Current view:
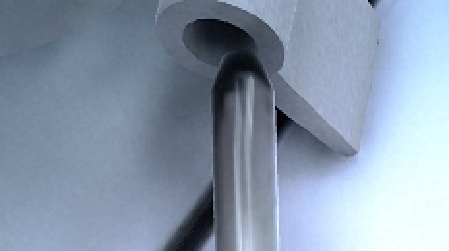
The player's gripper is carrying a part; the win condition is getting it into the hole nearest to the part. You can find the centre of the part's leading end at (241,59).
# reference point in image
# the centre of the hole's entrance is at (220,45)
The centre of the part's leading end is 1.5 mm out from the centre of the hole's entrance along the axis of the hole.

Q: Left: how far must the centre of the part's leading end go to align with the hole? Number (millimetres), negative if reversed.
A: 3
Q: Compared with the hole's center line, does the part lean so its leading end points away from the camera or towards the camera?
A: towards
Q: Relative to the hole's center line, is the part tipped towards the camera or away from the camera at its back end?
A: away
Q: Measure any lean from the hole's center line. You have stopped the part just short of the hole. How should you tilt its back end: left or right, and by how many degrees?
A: Left, 14°
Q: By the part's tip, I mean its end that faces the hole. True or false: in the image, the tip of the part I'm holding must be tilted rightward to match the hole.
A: True
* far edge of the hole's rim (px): (216,66)
